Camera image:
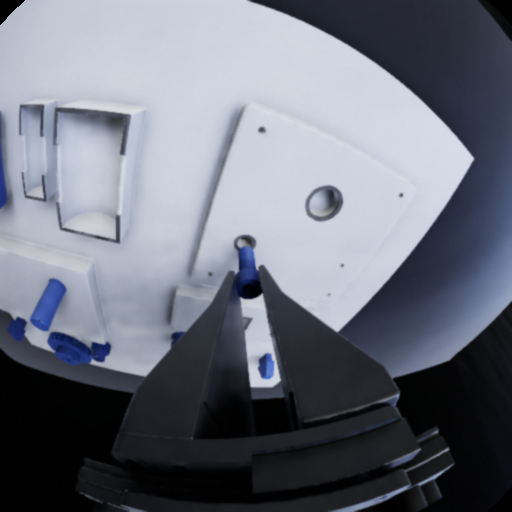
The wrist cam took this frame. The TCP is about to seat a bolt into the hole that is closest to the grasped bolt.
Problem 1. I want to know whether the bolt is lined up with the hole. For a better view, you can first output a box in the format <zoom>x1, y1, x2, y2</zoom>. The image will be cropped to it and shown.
<zoom>190, 220, 290, 320</zoom>
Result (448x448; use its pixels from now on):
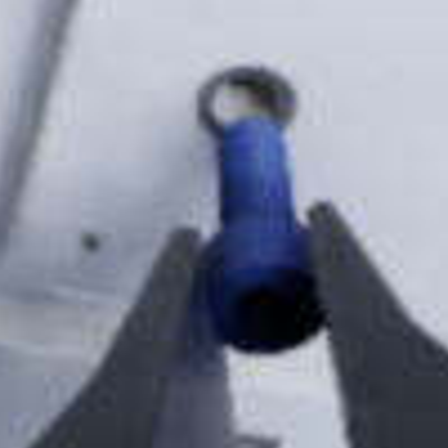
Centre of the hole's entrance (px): (246, 106)
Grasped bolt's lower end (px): (251, 145)
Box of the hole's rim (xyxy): [211, 78, 281, 133]
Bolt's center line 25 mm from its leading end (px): (264, 291)
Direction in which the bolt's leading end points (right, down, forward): [-0.09, -0.60, 0.80]
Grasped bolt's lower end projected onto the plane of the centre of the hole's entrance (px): (246, 104)
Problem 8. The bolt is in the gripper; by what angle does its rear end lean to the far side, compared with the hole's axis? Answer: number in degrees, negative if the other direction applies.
-4
